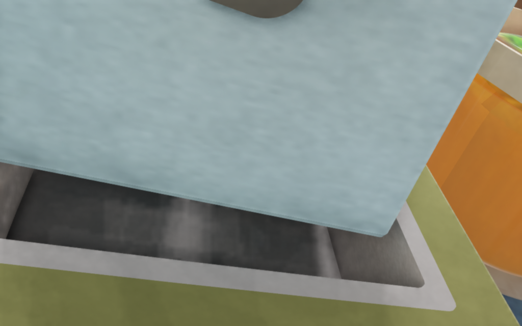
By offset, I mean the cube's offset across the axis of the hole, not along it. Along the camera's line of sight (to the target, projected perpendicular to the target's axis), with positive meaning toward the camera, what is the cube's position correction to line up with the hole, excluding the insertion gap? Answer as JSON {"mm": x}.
{"mm": 9.9}
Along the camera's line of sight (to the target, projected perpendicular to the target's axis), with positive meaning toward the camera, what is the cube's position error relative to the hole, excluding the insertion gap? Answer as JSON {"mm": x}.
{"mm": -9.9}
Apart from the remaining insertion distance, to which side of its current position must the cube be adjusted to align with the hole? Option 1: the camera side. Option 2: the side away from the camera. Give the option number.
1
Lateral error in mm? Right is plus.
-3.2 mm
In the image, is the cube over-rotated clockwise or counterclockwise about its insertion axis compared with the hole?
clockwise
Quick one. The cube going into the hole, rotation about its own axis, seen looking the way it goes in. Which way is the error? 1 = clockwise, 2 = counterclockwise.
1
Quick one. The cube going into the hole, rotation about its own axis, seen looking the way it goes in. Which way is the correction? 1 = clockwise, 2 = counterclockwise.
2
